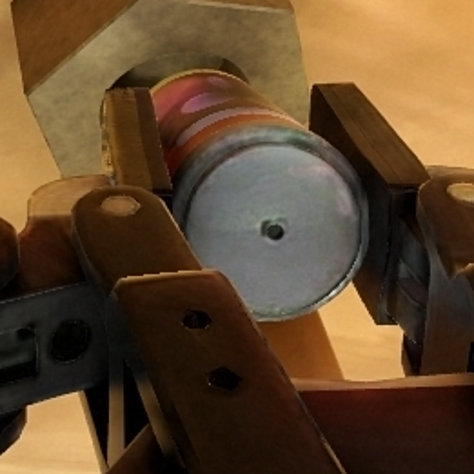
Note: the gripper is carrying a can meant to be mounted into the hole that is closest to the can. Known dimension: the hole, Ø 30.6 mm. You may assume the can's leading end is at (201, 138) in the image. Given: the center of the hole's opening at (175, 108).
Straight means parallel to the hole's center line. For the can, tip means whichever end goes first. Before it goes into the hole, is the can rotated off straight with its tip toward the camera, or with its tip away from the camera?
It's rotated with its tip away from the camera.

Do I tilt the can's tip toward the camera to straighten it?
Yes.

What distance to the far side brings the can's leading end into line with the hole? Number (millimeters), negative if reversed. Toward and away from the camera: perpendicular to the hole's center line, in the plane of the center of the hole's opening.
0.8

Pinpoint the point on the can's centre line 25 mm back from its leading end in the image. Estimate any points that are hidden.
(222, 173)

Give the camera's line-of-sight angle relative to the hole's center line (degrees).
47

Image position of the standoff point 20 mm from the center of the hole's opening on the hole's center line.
(199, 185)

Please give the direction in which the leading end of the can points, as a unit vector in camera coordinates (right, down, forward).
[-0.02, -0.11, 0.99]

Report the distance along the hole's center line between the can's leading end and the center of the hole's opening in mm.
10.1 mm

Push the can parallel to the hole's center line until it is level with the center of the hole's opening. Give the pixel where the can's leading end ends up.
(188, 101)

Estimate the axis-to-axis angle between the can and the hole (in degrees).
34
